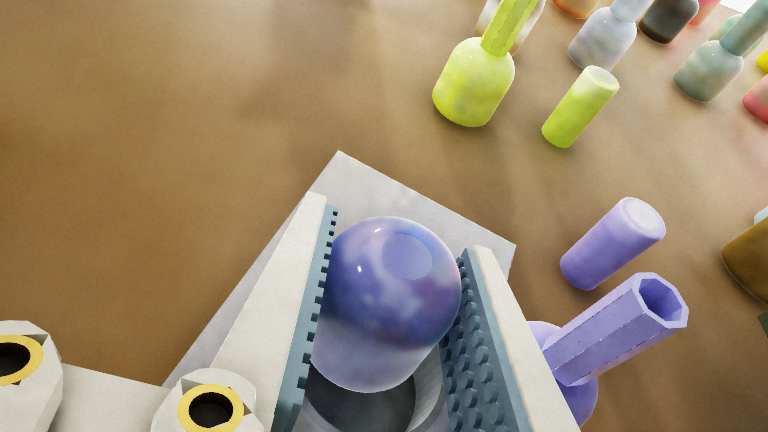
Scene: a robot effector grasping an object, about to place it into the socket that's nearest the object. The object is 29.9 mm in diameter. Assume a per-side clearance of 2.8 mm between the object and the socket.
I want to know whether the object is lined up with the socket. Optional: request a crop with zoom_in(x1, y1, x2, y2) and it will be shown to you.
zoom_in(240, 132, 540, 432)
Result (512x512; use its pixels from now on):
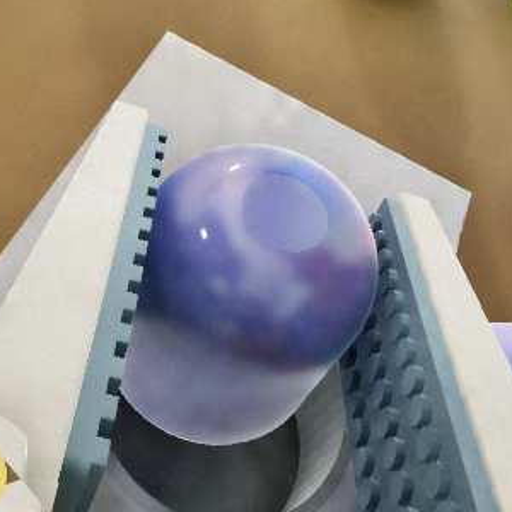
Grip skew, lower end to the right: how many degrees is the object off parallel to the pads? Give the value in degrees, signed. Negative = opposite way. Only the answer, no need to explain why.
+1
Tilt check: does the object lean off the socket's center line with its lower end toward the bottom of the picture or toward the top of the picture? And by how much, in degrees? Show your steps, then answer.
Lower end at x=207, y=340
30 mm back along its center line: x=278, y=223
If it were straight, that would be at x=282, y=226
The difference has a component of 2.5 px toward the top of the picture
At about 7.58 px/mm, that's 2.5 / 7.58 = 0.3 mm
Its top leans asin(0.3 / 30) = 1° that way, so its lower end points toward the bottom of the picture
Answer: 1° down
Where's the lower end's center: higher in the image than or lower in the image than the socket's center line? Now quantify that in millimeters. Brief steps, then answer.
Lower end at x=207, y=340, socket at x=225, y=386
Gap along the axis ≈ 2.1 mm
Pushed straight in, it lands at x=203, y=346
Its miss has a component of 36.8 px toward the top of the picture
Scale that way ≈ 6.87 px/mm
Offset = 36.8 / 6.87 = 5.4 mm
Answer: 5.4 mm higher
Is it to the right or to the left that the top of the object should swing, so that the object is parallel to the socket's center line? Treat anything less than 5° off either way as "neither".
neither
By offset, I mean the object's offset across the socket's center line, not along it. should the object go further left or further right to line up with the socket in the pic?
further right
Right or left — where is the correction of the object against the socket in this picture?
Right
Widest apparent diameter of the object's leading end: 216 px
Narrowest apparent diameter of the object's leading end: 191 px
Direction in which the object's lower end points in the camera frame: [-0.30, 0.61, 0.74]
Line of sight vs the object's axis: 30°
